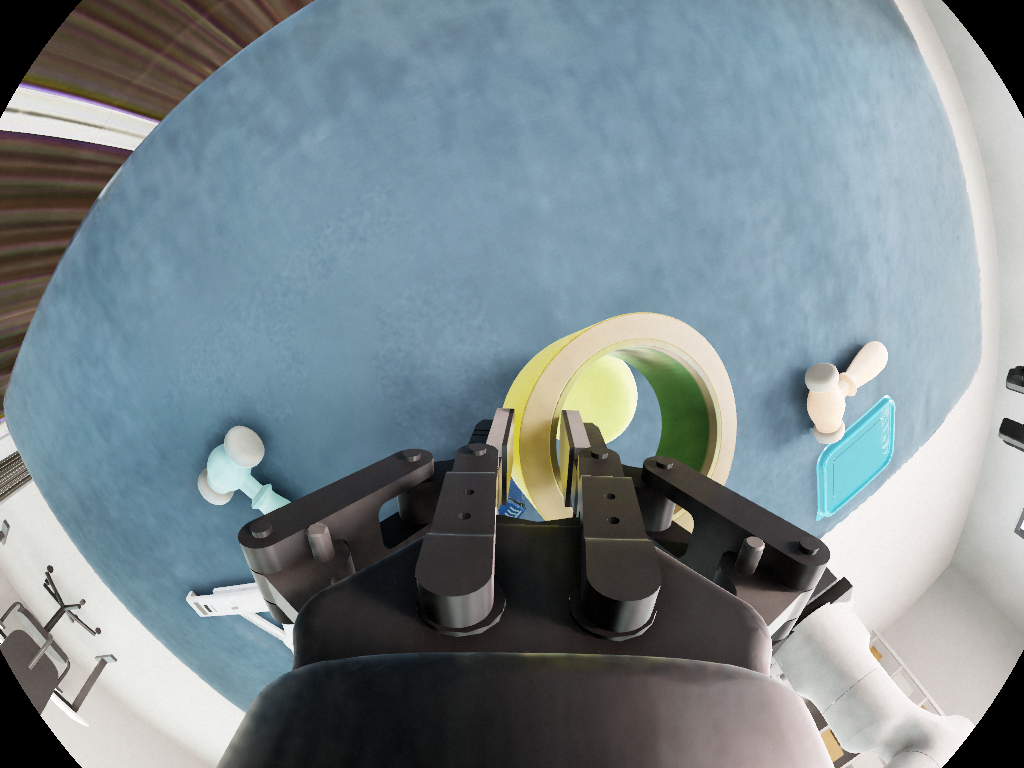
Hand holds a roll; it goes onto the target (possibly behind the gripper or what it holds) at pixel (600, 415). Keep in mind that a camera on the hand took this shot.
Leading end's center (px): [599, 427]
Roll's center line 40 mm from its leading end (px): [635, 435]
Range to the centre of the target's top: 22.5 cm
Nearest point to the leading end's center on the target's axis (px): [609, 427]
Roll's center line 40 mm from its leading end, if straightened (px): [624, 464]
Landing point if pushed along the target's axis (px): [591, 415]
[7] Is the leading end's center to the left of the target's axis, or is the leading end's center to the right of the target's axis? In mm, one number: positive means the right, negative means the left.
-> -5
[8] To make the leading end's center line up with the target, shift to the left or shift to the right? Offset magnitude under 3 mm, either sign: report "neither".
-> Right
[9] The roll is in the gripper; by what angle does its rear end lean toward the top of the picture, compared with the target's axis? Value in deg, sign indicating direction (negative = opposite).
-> 18
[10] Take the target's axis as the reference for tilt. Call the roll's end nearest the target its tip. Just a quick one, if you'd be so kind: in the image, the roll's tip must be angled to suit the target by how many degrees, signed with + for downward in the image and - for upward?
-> -18°
